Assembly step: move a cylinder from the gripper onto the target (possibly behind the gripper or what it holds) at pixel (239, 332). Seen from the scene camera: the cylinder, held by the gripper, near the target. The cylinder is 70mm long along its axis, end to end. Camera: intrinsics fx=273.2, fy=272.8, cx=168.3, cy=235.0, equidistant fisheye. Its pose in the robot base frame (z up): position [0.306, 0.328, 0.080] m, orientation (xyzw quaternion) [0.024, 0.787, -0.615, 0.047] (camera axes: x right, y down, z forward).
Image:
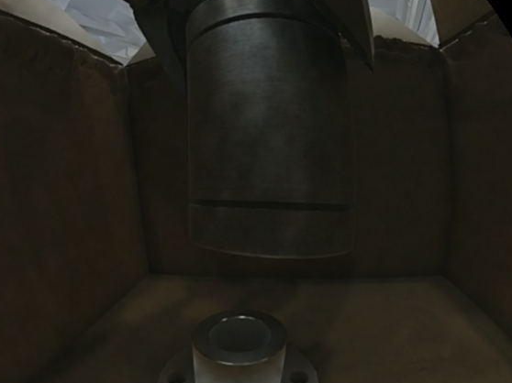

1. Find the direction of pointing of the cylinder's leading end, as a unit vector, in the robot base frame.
[0.10, 0.09, -0.99]

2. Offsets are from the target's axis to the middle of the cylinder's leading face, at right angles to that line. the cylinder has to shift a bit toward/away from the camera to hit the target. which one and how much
toward, 15.4 mm

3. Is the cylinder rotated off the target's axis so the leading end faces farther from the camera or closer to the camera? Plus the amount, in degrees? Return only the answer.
7° closer

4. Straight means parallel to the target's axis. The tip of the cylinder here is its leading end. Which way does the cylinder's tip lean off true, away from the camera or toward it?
Toward

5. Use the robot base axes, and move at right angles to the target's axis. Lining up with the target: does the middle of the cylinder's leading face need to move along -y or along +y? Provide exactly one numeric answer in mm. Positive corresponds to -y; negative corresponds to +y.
-12.3

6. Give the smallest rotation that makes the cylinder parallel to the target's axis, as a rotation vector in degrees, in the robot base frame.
[-5, 6, 0]

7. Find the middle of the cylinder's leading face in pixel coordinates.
(270,239)

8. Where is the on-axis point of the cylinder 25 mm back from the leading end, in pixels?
(272,158)

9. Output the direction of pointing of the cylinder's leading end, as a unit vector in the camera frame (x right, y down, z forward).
[0.01, 0.99, 0.15]

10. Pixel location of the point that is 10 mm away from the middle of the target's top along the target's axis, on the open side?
(240,303)

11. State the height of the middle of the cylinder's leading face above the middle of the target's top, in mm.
23.8

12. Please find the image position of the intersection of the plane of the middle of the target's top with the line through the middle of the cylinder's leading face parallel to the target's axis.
(269,307)
